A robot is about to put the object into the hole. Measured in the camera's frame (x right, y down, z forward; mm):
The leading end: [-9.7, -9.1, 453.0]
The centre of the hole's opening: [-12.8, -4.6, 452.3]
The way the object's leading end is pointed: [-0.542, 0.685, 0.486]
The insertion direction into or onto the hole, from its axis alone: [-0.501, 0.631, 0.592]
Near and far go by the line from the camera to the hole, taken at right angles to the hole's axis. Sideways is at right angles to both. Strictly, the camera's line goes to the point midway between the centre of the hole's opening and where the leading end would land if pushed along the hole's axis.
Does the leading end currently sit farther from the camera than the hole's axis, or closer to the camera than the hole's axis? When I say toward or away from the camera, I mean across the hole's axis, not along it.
farther

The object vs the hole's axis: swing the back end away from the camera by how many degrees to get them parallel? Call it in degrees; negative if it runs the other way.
-7

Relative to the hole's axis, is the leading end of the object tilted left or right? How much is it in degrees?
0°
